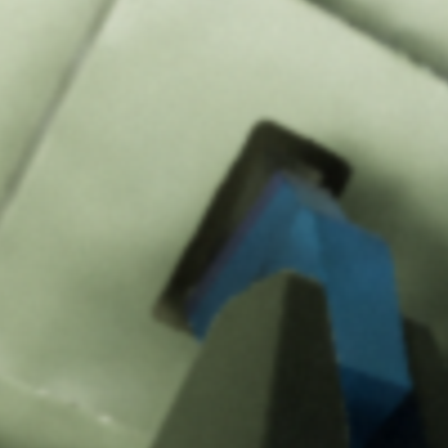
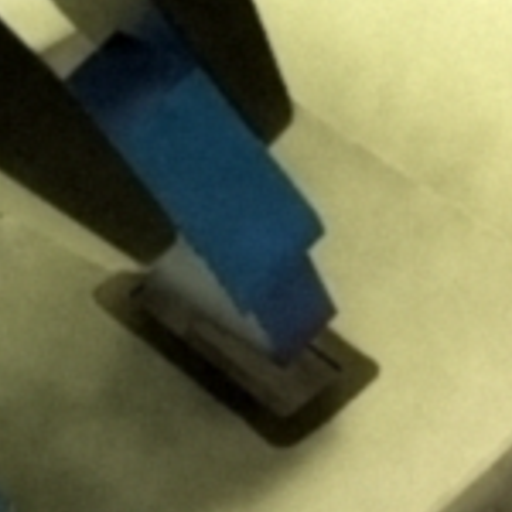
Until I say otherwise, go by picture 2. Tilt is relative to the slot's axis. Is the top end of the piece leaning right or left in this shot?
Left.
